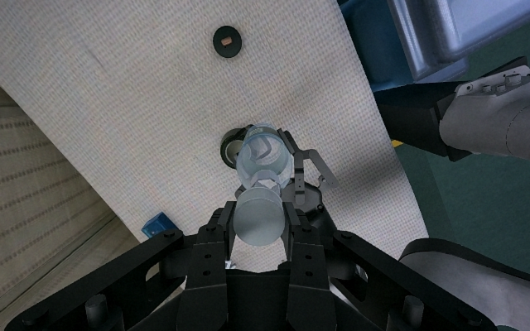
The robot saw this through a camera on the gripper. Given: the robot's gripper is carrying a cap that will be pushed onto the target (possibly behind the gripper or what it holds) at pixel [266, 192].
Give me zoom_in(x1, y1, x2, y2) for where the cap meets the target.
zoom_in(220, 150, 320, 250)
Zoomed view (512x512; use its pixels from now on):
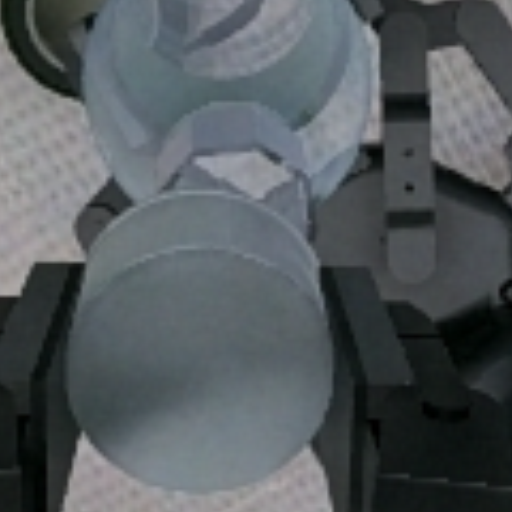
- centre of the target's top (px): (236,218)
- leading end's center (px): (201,305)
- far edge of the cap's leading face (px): (203,420)
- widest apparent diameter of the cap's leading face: 251 px
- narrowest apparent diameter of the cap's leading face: 234 px
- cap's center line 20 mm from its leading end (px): (200,369)
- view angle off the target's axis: 25°
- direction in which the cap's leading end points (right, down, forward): [-0.02, -0.19, 0.98]
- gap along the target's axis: 28.2 mm
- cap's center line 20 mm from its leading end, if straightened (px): (199,389)
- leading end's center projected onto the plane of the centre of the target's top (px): (202,217)
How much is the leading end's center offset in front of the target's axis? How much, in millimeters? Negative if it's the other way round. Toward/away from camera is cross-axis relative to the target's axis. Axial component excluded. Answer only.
0.4
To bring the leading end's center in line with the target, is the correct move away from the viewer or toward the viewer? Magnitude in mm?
away, 0.4 mm
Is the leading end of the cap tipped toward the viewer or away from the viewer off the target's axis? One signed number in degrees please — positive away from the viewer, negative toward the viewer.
7
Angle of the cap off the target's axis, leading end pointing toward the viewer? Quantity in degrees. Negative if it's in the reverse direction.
-7
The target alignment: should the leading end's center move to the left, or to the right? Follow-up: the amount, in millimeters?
right, 5.4 mm
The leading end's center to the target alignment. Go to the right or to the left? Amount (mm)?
right, 5.4 mm
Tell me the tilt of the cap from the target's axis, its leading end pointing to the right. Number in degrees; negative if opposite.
0
